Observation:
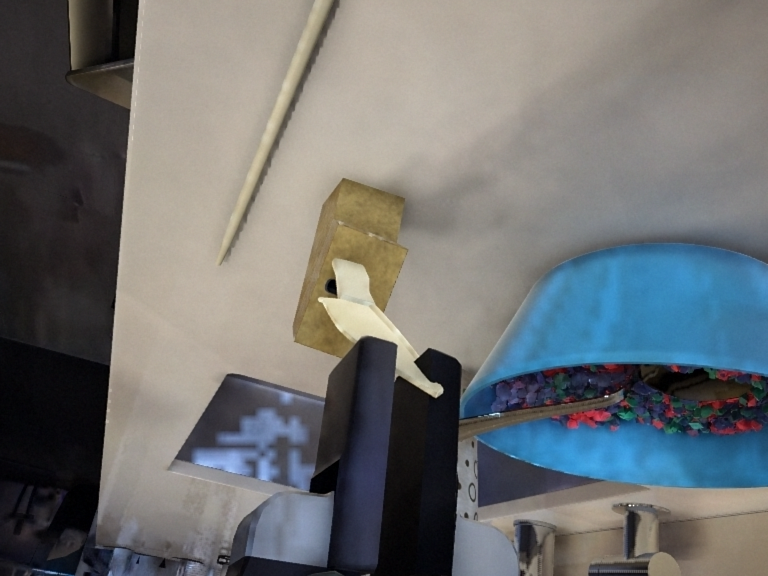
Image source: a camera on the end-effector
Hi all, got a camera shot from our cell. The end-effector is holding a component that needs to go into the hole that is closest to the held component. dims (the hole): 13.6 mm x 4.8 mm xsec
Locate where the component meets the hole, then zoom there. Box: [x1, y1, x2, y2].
[270, 190, 410, 330]
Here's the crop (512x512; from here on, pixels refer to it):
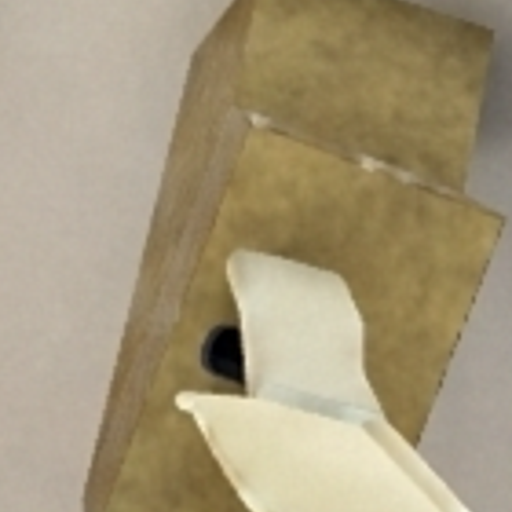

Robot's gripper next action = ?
Twist the component 6° clockwise, as seen from its back end. Move the component 0.8 mm left and 9.9 mm down in the image. Then guide it straight in.
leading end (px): [283, 273]
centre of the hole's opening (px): [274, 369]
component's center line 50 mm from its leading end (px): [330, 356]
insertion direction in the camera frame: [-0.14, -0.15, 0.98]
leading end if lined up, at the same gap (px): [276, 372]
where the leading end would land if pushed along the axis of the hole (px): [282, 271]
